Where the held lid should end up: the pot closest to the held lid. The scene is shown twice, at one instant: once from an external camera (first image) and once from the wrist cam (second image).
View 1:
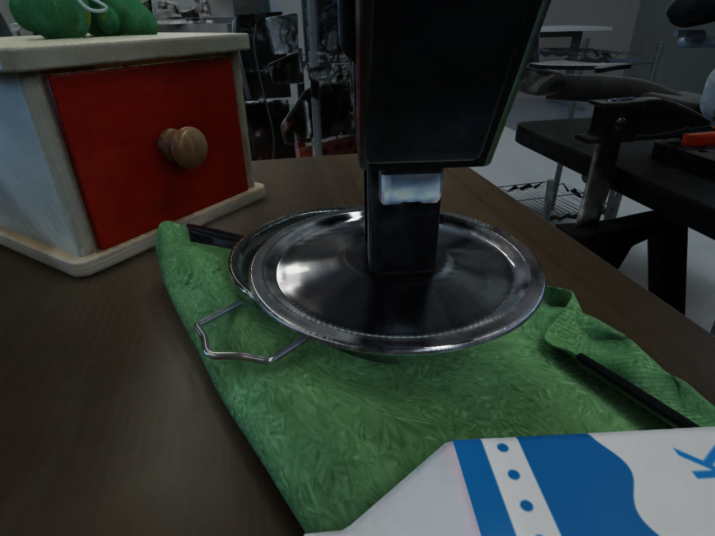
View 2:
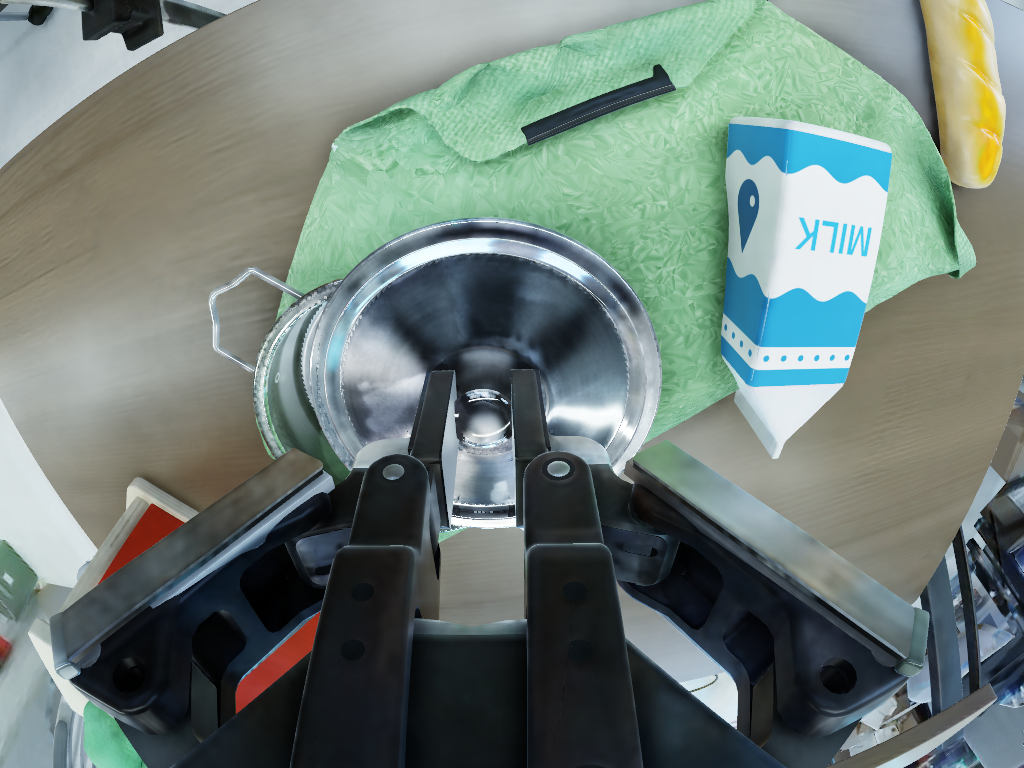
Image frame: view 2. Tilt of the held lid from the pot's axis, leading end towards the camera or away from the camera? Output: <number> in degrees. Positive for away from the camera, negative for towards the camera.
1
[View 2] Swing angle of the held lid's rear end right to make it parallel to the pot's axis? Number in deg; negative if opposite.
-1
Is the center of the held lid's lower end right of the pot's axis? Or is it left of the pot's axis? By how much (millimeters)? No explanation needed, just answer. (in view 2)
24 mm right
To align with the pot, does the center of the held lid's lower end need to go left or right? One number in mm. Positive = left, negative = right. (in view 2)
24
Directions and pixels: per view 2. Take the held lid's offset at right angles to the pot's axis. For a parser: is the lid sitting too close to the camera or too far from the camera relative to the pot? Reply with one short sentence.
It is too close to the camera.
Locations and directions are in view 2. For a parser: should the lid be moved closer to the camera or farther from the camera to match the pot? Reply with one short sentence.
It should be moved farther from the camera.
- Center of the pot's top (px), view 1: x=350, y=248
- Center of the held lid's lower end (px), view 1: x=393, y=265
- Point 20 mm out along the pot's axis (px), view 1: x=349, y=202
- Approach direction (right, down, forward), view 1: [0.02, 0.88, 0.48]
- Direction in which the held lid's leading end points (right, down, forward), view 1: [0.01, 0.87, 0.49]
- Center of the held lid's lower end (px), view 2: x=484, y=396
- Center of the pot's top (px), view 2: x=396, y=426
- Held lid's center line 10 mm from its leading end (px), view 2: x=483, y=416
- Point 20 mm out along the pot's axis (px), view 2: x=383, y=467
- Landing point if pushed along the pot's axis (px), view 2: x=485, y=385
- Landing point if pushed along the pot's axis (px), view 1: x=393, y=281
